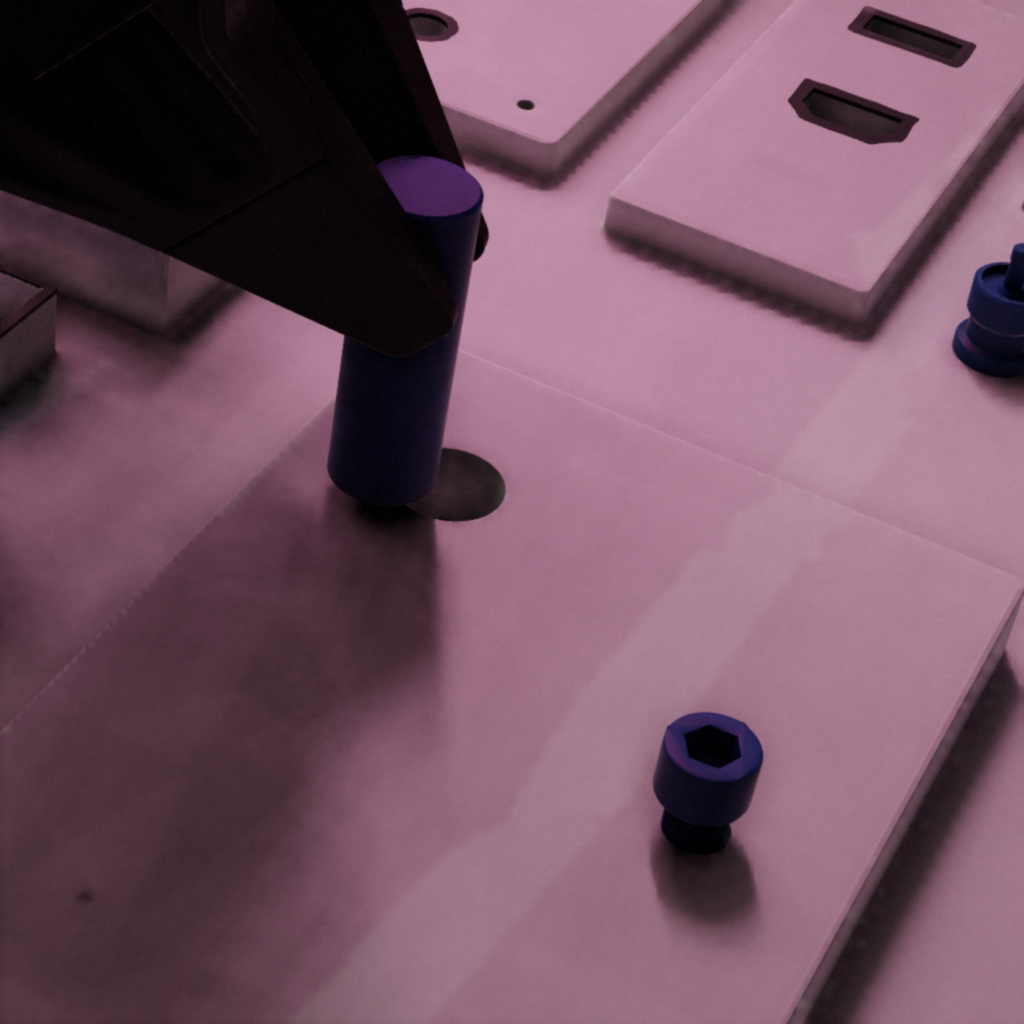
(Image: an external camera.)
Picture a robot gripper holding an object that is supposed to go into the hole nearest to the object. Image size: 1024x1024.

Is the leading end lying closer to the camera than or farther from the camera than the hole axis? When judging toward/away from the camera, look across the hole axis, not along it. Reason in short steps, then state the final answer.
Leading end at (381, 473), hole at (448, 483)
Gap along the axis ≈ 3.6 mm
Pushed straight in, it lands at (379, 492)
Its miss has a component of 18.1 px closer to the camera
Scale that way ≈ 4.28 px/mm
Offset = 18.1 / 4.28 = 4.2 mm
Answer: Closer
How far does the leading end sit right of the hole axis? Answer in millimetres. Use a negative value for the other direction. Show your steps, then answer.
Leading end at (381, 473), hole at (448, 483)
Gap along the axis ≈ 3.6 mm
Pushed straight in, it lands at (379, 492)
Its miss has a component of 67.8 px left
Scale that way ≈ 6.81 px/mm
Offset = 67.8 / 6.81 = 10.0 mm
Answer: -10.0
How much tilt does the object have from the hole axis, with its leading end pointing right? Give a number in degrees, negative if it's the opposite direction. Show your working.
Leading end at (381, 473)
30 mm back along its center line: (408, 304)
If it were straight, that would be at (403, 305)
The difference has a component of 4.4 px right
At about 7.25 px/mm, that's 4.4 / 7.25 = 0.6 mm
Its tail end leans asin(0.6 / 30) = 1° that way, so its leading end points left
Answer: -1
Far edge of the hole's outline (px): (453, 448)
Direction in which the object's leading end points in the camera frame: [-0.15, 0.77, 0.62]
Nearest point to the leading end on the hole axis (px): (451, 465)
